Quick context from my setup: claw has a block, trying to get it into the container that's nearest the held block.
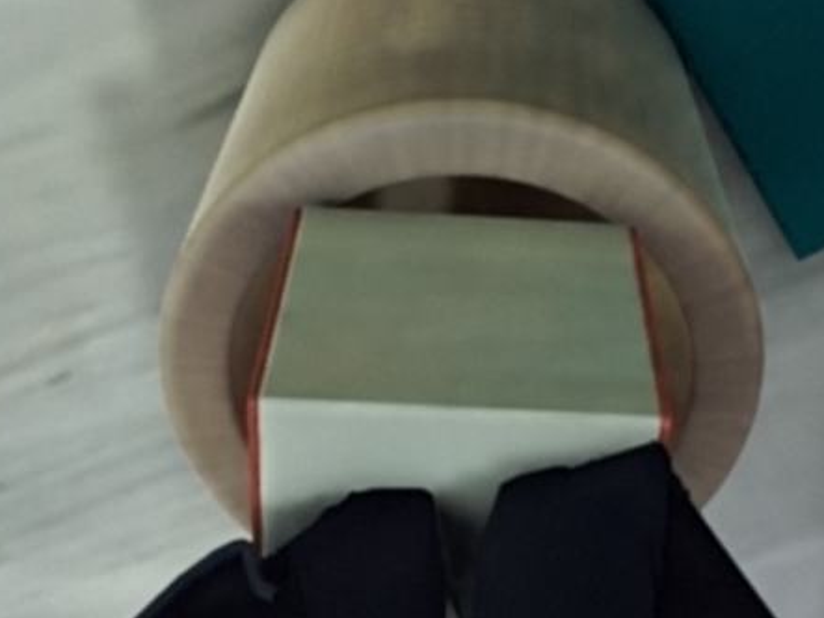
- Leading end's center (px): (459, 349)
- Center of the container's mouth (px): (463, 387)
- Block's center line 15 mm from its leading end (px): (455, 449)
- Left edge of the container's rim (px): (229, 379)
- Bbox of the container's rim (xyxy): [229, 178, 692, 563]
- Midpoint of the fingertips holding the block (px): (438, 468)
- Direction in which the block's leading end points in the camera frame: [-0.03, -0.53, 0.85]
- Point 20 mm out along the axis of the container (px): (459, 521)
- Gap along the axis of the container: 1.0 mm
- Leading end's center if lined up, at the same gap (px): (463, 393)
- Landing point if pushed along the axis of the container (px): (459, 343)
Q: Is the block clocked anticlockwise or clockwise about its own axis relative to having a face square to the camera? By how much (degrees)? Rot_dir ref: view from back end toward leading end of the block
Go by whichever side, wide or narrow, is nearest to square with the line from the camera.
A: 1° clockwise
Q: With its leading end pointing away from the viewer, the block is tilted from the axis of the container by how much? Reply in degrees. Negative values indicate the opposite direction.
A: -2
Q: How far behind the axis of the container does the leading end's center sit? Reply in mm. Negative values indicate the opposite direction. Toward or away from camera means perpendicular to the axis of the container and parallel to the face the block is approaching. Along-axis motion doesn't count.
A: -4.9
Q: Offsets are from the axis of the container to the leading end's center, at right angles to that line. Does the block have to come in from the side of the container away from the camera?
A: No
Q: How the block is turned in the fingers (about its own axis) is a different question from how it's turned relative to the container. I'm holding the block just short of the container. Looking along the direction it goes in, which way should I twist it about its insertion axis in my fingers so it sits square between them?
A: Counterclockwise
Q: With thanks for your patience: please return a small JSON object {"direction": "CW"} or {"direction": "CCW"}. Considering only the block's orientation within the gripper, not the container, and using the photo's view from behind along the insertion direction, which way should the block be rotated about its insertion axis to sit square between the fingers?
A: {"direction": "CCW"}
